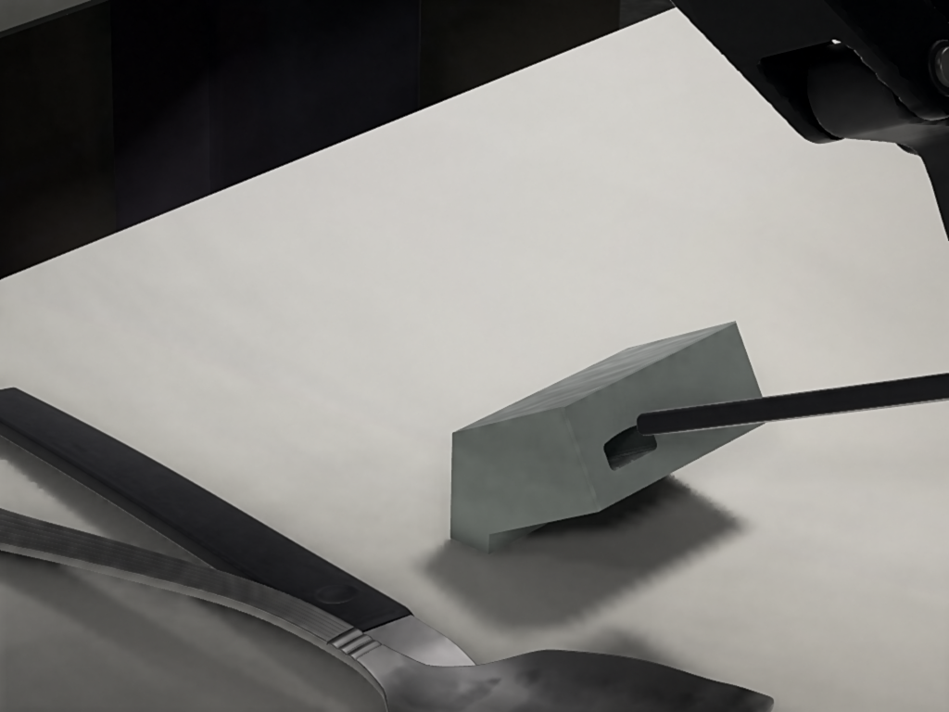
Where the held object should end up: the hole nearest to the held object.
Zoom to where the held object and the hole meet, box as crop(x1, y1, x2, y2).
crop(460, 220, 840, 600)
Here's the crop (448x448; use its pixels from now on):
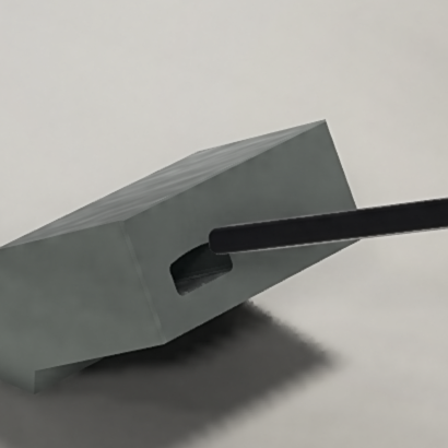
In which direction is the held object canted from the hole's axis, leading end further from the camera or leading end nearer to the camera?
further
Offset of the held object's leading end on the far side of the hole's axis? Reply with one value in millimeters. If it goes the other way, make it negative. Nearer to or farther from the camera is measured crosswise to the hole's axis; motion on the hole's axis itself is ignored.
-3.0
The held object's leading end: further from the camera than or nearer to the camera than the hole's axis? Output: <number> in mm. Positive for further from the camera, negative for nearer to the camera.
-3.0
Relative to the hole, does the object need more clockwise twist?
No.
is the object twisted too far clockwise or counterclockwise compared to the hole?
clockwise
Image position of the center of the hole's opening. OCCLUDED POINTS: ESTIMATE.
(200, 265)
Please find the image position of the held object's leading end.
(230, 239)
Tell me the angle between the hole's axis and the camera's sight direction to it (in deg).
46°
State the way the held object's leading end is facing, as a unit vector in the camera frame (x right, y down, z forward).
[-0.65, 0.10, 0.76]
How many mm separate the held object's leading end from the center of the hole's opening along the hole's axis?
9.2 mm
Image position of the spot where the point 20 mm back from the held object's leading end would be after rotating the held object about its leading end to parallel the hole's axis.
(340, 214)
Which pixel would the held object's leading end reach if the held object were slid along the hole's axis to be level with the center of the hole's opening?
(181, 250)
